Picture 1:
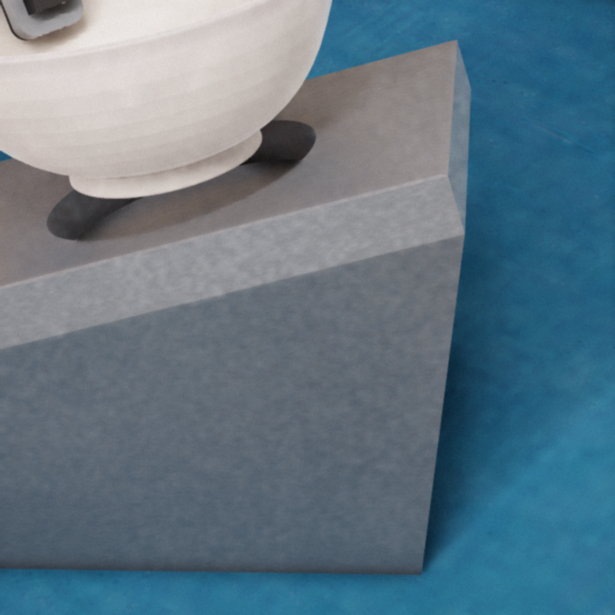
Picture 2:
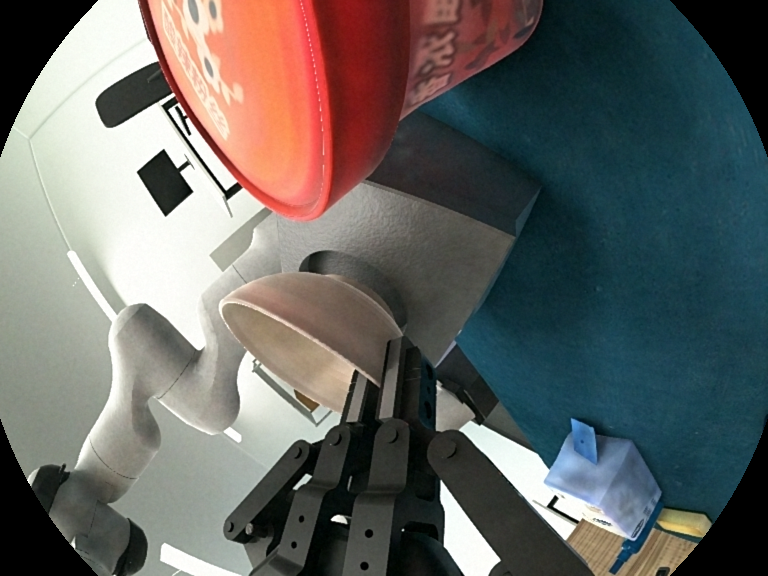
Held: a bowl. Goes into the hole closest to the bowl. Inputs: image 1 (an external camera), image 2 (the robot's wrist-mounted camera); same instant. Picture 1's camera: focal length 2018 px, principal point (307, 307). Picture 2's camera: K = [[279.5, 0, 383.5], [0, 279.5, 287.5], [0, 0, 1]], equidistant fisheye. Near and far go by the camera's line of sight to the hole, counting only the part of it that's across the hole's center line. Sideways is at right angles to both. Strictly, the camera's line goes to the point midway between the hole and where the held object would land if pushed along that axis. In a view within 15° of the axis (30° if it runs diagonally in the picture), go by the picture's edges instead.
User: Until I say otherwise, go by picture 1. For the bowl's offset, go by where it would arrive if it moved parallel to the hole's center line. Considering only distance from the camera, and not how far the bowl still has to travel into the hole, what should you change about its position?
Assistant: Move it closer to the camera
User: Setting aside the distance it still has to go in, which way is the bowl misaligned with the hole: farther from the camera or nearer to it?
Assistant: Farther
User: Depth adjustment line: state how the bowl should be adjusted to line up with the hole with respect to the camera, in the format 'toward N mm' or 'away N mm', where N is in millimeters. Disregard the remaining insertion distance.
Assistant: toward 6.1 mm
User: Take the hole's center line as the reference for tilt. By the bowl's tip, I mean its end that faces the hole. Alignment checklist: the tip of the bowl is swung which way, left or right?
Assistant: left
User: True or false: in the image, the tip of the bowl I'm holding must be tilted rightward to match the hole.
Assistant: True
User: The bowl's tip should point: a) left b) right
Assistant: b
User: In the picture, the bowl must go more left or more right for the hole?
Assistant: More right
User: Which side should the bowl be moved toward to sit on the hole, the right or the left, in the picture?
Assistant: right
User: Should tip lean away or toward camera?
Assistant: toward
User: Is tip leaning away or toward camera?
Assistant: away
